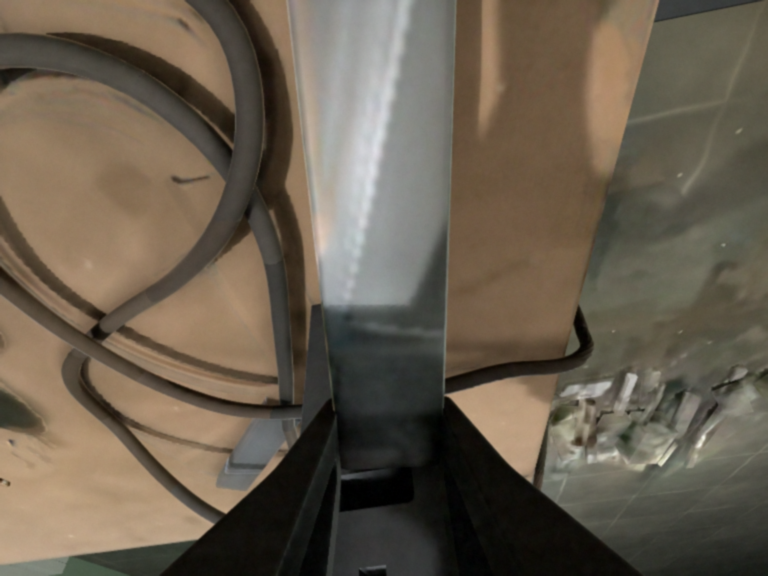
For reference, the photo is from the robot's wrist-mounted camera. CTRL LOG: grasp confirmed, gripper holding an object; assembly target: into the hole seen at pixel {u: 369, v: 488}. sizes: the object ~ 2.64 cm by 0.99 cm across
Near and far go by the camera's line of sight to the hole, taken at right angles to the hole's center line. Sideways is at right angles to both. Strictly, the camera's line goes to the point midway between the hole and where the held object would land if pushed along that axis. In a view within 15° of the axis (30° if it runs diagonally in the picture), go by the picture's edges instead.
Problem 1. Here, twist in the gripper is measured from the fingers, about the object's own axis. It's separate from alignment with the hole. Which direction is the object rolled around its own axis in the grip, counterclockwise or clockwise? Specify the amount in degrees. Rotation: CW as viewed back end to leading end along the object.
counterclockwise, 1°
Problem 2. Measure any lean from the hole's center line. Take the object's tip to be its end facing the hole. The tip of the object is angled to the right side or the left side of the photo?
It is angled to the left side.
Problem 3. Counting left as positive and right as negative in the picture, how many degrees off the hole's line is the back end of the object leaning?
-18°
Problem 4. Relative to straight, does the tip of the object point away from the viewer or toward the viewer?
toward
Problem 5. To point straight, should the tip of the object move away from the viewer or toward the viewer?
away
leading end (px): [390, 452]
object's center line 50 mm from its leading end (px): [383, 276]
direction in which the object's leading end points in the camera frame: [0.04, 0.91, 0.41]
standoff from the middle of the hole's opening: 23.1 mm
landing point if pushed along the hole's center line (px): [405, 483]
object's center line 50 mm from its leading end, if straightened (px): [334, 336]
